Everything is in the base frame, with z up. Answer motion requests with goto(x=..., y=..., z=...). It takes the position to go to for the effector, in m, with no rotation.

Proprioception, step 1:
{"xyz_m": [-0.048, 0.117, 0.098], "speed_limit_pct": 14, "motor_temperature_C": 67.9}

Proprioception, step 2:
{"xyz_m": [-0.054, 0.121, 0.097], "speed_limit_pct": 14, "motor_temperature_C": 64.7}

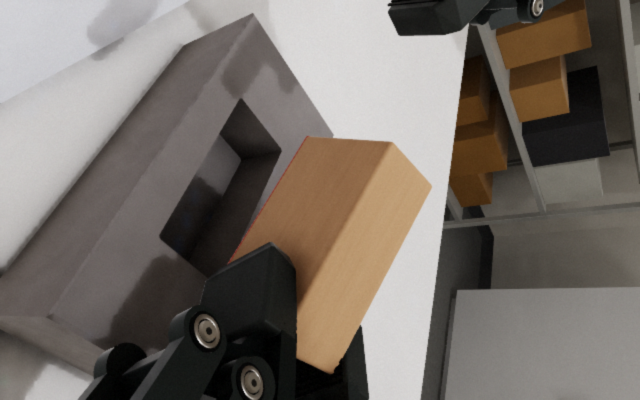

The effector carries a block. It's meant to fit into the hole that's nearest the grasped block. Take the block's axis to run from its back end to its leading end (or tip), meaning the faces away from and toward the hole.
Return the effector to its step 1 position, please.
goto(x=-0.048, y=0.117, z=0.098)
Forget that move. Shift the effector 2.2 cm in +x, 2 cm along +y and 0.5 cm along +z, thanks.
goto(x=-0.032, y=0.141, z=0.102)
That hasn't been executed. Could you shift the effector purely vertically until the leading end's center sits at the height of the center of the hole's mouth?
goto(x=-0.054, y=0.121, z=0.079)
